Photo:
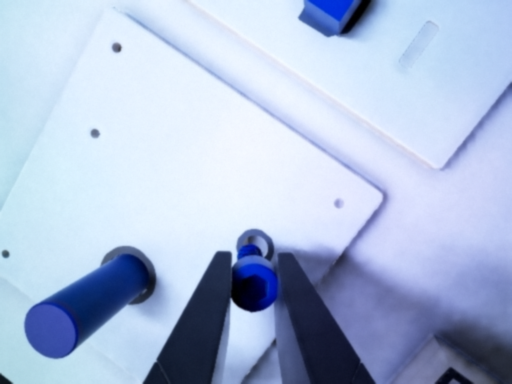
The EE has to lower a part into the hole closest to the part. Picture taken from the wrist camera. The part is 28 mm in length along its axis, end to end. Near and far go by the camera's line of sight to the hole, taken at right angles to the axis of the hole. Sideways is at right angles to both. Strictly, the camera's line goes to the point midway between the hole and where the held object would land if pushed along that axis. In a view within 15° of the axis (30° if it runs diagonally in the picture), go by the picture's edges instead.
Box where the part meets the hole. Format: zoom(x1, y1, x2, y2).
zoom(180, 200, 280, 300)
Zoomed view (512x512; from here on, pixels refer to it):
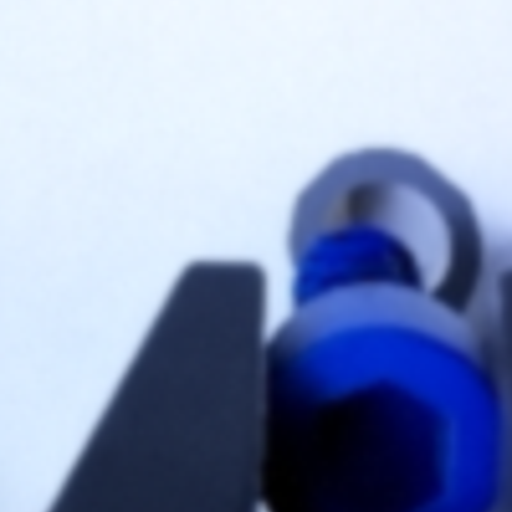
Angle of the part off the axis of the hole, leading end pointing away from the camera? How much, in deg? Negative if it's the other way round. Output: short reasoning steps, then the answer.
Leading end at [357, 286]
20 mm back along its center line: [371, 395]
If it were straight, that would be at [285, 402]
The difference has a component of 48.5 px nearer to the camera
At about 17.75 px/mm, that's 48.5 / 17.75 = 2.7 mm
Its rear end leans asin(2.7 / 20) = 8° that way, so its leading end points further from the camera
Answer: 8
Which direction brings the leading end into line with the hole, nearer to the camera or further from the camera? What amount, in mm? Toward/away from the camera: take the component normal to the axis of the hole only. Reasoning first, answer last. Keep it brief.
Leading end at [357, 286], hole at [384, 245]
Gap along the axis ≈ 8.0 mm
Pushed straight in, it lands at [380, 249]
Its miss has a component of 5.7 px further from the camera
Scale that way ≈ 14.31 px/mm
Offset = 5.7 / 14.31 = 0.4 mm
Answer: 0.4 mm nearer
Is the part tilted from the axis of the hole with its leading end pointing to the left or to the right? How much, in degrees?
10° left
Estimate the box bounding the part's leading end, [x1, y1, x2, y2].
[292, 223, 421, 349]
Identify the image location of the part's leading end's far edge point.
[325, 342]
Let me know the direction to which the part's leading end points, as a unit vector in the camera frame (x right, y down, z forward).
[-0.05, -0.12, 0.99]
